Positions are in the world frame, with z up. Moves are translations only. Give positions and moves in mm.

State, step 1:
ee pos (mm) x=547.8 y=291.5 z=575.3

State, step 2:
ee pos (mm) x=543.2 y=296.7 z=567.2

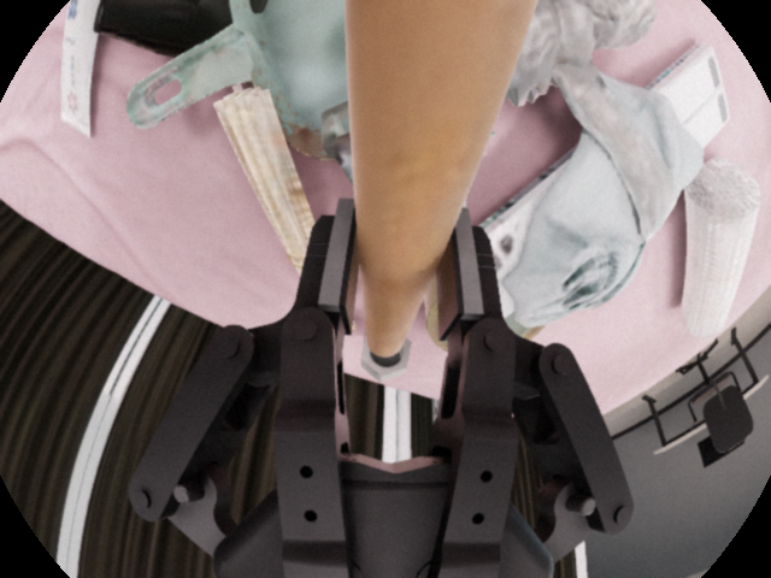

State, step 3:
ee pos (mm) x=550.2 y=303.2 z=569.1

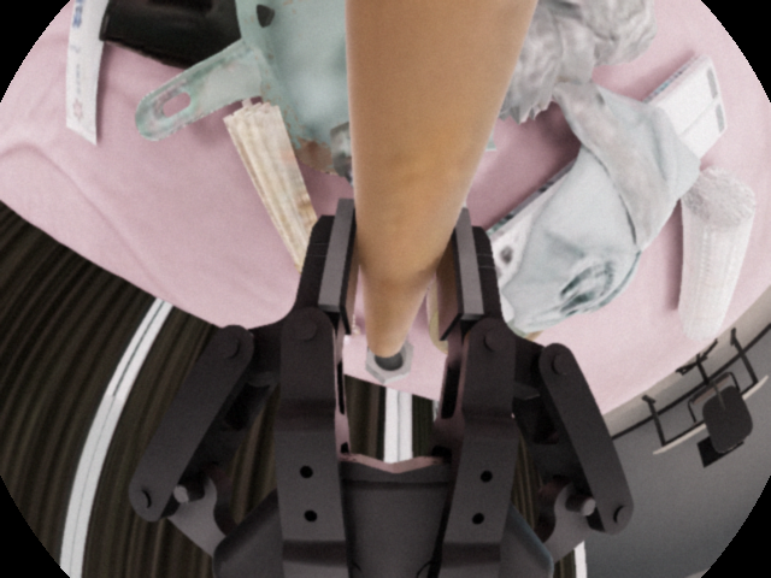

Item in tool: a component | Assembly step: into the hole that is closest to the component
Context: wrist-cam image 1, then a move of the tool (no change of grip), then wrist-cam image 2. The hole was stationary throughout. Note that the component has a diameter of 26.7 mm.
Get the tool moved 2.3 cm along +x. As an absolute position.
x=573.2 y=303.2 z=569.1
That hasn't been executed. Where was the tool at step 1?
x=547.8 y=291.5 z=575.3
